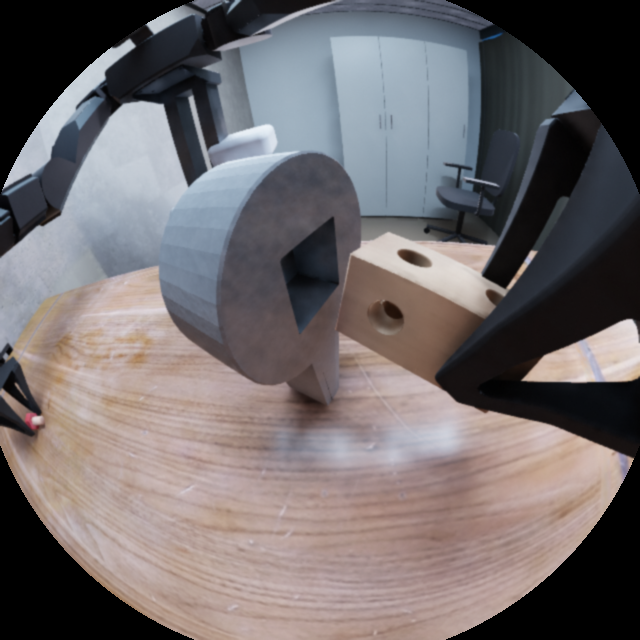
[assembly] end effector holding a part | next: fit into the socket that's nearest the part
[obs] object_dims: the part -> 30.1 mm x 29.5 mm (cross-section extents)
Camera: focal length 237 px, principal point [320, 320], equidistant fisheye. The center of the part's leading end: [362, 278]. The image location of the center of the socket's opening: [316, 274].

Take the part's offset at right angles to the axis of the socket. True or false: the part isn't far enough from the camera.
False
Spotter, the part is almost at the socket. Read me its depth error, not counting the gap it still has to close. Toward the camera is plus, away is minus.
-8.7 mm
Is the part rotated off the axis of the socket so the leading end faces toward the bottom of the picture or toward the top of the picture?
Up
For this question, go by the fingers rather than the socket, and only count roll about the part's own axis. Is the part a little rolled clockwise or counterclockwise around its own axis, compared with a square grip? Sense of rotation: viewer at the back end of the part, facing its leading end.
Clockwise
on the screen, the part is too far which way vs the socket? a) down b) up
b
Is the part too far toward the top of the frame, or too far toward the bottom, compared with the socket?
Too far toward the top
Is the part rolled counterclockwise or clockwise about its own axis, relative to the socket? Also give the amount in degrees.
Clockwise, 11 deg
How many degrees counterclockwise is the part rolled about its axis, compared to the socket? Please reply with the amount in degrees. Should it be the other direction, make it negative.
-11
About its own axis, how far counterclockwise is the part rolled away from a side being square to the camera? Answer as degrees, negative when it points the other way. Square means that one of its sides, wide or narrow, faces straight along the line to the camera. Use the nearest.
31
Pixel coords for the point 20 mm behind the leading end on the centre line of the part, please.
[413, 302]
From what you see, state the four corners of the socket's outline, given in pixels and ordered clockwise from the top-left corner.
[279, 260], [333, 215], [339, 284], [299, 335]
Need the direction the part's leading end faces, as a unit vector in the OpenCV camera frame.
[-0.81, -0.45, 0.38]
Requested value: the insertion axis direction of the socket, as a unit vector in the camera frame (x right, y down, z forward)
[-0.86, -0.31, 0.41]
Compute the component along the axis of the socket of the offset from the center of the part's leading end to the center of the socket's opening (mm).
13.6 mm
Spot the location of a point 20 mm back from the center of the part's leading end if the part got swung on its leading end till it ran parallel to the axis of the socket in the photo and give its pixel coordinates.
[416, 294]
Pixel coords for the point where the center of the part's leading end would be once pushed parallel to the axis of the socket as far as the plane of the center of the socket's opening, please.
[329, 269]
